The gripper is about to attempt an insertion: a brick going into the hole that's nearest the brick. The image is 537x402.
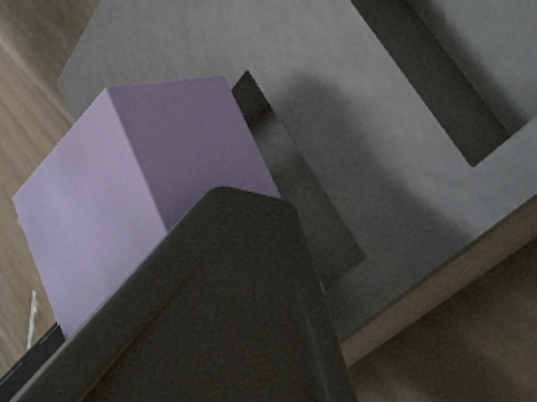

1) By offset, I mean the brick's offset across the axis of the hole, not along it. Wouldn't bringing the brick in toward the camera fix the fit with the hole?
No

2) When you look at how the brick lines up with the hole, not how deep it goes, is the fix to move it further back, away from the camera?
Yes

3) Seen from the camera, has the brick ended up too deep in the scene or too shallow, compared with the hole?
Too shallow

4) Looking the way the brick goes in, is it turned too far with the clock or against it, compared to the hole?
With it
